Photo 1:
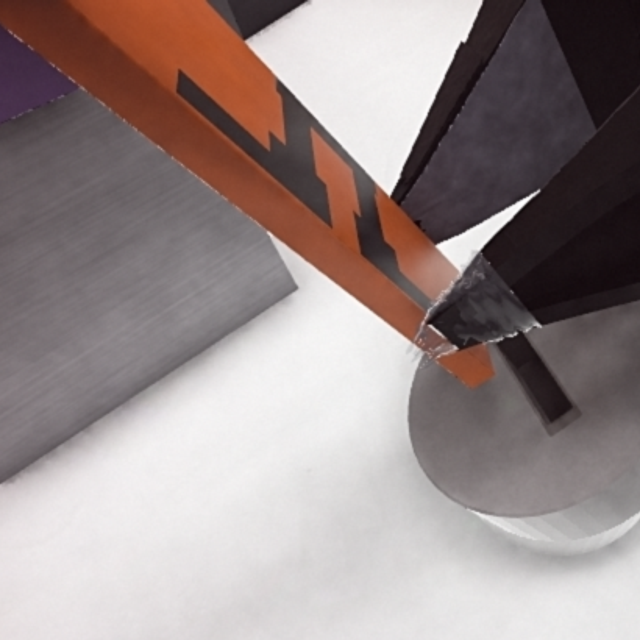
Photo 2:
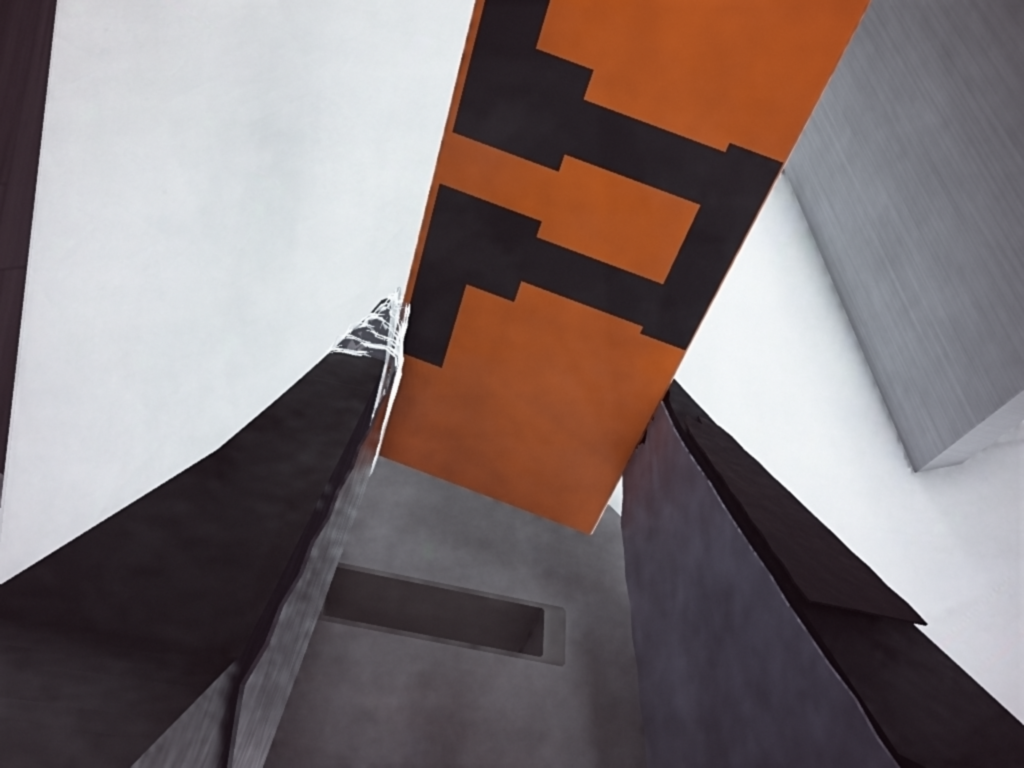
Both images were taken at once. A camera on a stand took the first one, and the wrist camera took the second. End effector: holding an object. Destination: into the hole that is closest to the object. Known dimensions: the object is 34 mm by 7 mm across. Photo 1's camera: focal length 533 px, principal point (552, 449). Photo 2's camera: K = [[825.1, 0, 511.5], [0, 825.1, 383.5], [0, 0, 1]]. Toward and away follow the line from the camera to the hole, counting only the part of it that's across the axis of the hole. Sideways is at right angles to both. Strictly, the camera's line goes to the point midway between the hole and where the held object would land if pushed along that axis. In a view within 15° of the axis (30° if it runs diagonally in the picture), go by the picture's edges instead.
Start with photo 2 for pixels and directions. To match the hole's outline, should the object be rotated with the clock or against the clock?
against
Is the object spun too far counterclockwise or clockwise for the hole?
Clockwise
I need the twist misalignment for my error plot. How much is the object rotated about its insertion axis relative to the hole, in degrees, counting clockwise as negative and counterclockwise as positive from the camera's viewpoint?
-11°
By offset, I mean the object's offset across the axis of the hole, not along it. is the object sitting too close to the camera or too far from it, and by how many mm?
too far from the camera, 5.8 mm
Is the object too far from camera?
Yes
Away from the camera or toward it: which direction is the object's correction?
Toward the camera.
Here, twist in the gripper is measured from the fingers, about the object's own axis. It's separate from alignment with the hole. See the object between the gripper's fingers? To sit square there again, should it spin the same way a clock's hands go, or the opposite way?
It should spin the opposite way to a clock's hands, by 14°.
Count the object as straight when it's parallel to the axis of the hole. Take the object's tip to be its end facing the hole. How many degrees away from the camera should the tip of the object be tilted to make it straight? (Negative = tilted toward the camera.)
5°
